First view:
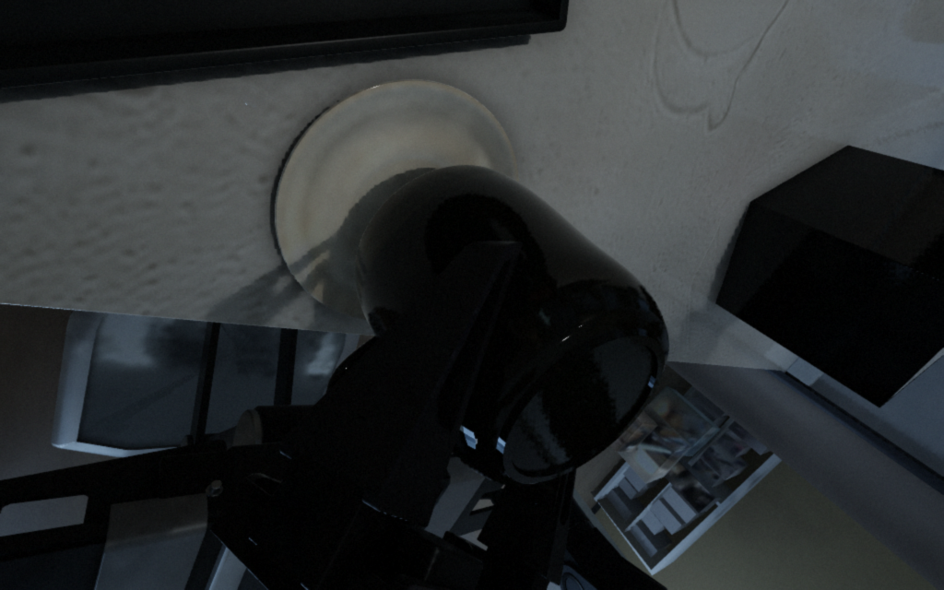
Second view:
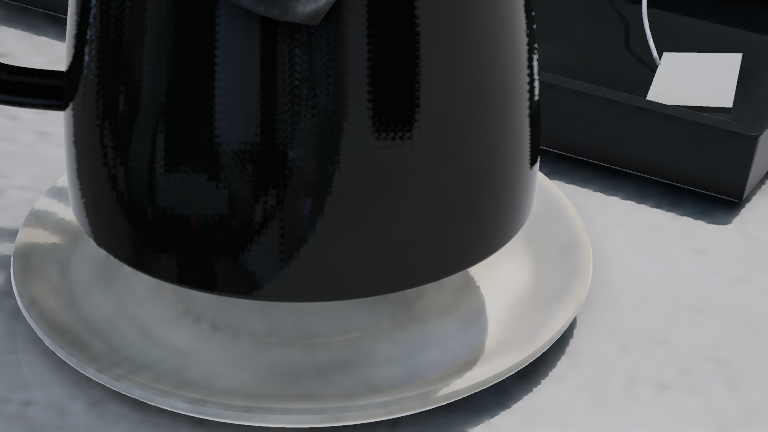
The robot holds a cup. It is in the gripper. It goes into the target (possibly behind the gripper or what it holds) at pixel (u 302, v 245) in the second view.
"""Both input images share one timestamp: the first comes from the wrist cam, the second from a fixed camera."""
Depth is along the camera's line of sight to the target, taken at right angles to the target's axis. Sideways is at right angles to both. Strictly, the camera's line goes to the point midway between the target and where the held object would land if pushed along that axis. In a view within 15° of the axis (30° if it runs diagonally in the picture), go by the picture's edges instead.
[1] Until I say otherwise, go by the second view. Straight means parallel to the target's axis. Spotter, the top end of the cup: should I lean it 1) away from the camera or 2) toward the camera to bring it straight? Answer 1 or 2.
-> 2

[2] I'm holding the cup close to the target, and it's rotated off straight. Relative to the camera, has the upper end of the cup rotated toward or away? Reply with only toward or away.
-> away

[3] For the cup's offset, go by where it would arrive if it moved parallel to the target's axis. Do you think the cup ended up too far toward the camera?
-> Yes

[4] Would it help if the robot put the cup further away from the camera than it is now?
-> Yes

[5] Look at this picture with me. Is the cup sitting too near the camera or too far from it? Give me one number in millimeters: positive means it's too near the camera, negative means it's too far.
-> +16 mm
